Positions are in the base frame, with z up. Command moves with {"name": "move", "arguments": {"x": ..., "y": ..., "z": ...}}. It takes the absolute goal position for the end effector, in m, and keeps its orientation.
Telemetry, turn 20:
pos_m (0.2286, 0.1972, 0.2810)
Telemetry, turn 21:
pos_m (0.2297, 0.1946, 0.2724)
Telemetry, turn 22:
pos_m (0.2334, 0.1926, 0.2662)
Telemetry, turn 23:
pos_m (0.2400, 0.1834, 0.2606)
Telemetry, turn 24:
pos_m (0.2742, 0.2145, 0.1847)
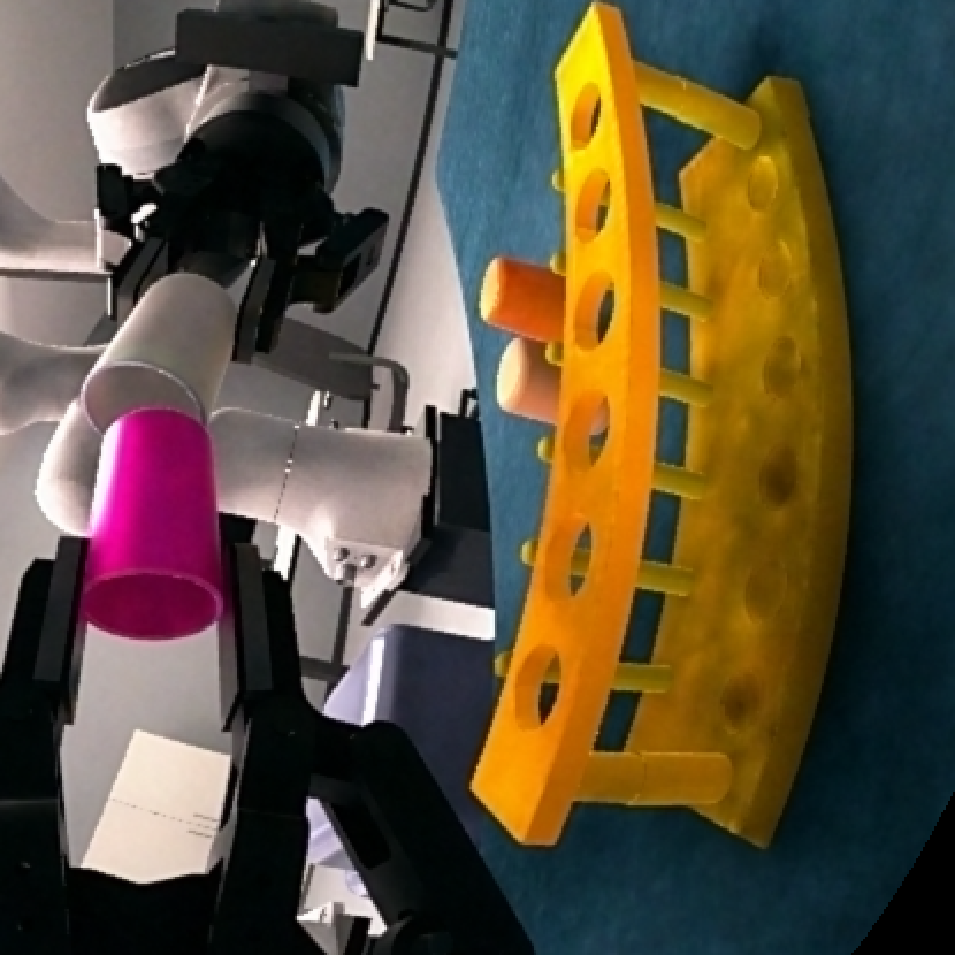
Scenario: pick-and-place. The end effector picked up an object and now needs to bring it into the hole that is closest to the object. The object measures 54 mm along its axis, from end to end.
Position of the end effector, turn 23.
(0.2400, 0.1834, 0.2606)
